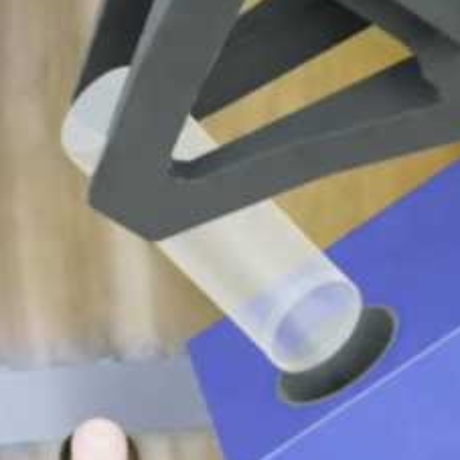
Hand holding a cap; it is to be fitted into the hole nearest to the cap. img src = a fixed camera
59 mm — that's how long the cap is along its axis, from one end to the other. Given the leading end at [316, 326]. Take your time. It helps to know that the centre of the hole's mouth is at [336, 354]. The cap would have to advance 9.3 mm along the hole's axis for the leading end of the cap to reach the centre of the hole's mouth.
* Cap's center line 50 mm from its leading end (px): [137, 142]
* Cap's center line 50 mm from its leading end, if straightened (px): [154, 104]
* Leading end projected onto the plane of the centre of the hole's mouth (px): [345, 365]
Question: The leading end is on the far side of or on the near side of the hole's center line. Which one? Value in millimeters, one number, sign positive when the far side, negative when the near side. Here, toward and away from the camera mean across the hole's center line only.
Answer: -5.7
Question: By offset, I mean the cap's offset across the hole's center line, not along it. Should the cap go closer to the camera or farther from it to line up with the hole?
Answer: Farther
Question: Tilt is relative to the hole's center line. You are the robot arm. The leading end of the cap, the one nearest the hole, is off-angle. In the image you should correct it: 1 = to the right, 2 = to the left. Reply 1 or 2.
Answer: 2
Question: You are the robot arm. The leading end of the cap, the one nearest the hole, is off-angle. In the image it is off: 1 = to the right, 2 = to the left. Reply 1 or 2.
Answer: 1
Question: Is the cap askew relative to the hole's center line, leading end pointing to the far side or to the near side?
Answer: Far side
